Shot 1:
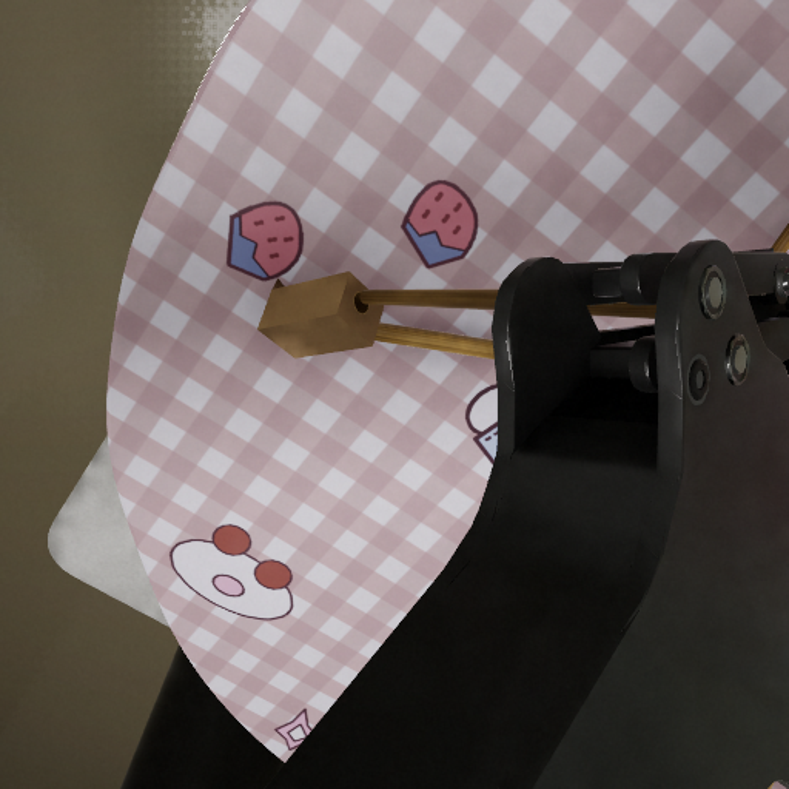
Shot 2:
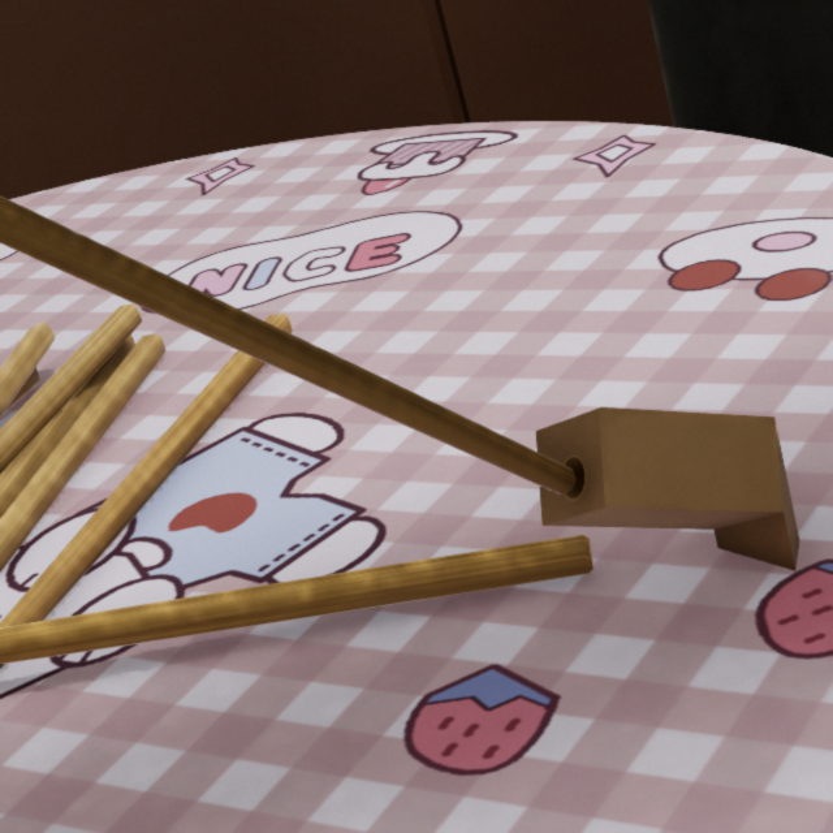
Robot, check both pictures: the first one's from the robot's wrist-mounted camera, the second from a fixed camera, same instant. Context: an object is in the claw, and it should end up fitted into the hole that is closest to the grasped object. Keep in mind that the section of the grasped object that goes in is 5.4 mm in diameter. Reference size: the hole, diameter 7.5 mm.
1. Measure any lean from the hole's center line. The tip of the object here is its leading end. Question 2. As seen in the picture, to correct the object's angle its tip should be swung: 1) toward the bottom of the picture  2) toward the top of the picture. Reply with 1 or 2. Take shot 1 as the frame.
1
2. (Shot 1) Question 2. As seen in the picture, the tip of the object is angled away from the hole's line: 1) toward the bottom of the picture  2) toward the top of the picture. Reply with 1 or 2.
2
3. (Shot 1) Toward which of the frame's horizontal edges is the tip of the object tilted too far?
Toward the top edge
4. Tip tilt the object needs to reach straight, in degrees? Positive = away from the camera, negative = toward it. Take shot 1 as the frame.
-18°
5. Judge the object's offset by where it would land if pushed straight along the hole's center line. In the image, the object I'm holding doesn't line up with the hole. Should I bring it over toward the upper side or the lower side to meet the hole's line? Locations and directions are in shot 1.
lower
